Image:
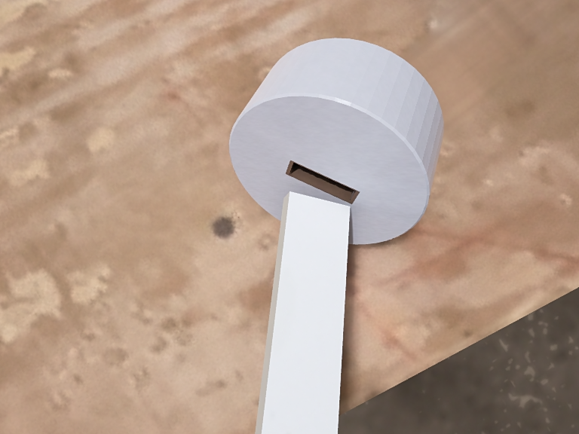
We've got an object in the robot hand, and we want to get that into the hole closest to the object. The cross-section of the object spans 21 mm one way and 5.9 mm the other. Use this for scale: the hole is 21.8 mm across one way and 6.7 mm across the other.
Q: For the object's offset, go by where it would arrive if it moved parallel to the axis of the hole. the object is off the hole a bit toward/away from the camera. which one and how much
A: away, 4.5 mm
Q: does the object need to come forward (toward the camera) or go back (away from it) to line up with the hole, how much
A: forward, 4.5 mm
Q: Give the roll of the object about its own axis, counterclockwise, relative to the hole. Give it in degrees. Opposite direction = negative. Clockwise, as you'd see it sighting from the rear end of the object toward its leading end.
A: -10
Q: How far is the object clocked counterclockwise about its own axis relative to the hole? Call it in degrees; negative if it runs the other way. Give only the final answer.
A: -10
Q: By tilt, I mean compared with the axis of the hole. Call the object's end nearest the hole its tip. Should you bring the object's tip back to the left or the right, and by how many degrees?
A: The right, 17°
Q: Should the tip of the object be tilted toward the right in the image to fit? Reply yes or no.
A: yes
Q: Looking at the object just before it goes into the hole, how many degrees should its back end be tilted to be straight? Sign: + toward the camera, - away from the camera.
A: +11°
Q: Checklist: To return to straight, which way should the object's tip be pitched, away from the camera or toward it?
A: The tip should be pitched 11° away from the camera.
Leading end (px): (316, 202)
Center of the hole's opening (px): (321, 182)
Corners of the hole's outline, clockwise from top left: (293, 162), (356, 190), (349, 202), (288, 174)
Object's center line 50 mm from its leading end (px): (302, 364)
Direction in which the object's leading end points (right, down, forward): [0.11, -0.92, 0.37]
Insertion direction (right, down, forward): [0.36, -0.76, 0.55]
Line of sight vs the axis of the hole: 50 degrees
